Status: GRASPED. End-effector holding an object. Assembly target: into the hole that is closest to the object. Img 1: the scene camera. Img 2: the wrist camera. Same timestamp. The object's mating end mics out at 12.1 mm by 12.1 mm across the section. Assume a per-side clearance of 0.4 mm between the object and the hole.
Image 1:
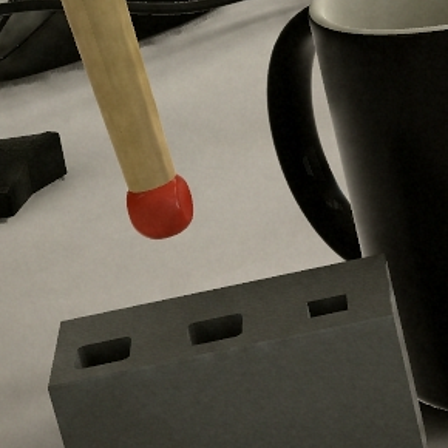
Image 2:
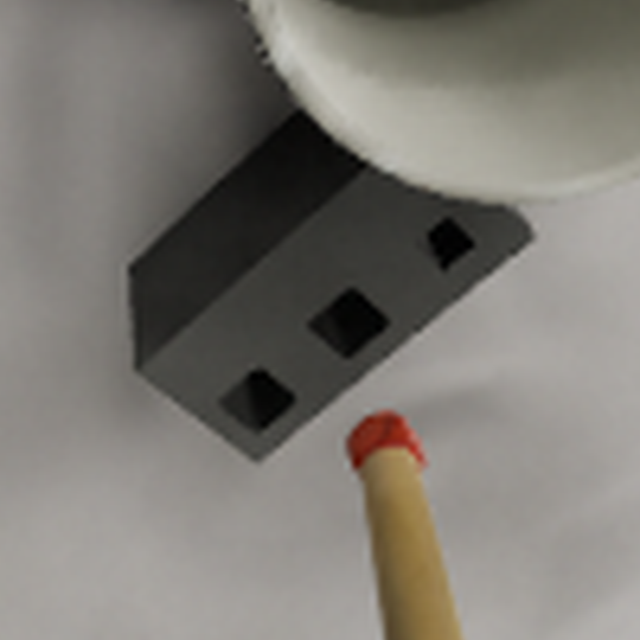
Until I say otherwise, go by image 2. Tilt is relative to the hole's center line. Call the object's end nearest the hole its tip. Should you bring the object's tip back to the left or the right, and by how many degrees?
The left, 3°
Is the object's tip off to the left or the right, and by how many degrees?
The right, 3°
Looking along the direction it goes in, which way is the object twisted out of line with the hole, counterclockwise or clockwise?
It's twisted 11° clockwise out of line.
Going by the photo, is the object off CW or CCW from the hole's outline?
It's off 11° CW.
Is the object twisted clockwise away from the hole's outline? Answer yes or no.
Yes
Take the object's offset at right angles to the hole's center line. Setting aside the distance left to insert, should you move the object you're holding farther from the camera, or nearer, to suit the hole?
Nearer
